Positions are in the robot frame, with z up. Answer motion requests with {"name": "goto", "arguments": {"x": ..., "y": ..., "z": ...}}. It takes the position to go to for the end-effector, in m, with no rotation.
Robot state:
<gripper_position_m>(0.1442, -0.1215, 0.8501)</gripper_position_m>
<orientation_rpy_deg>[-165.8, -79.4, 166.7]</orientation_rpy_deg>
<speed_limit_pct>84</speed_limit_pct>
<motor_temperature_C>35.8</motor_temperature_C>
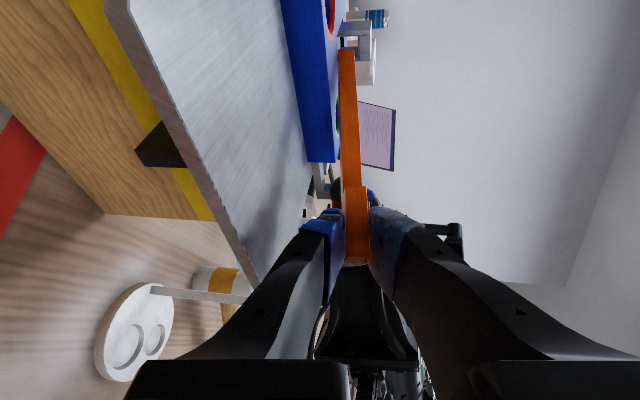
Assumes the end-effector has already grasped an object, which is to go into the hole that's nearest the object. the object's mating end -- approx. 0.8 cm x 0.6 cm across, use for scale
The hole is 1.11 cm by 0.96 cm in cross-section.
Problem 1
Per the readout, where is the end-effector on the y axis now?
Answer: -0.1215 m
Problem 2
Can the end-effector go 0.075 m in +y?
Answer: {"name": "goto", "arguments": {"x": 0.1442, "y": -0.0465, "z": 0.8501}}
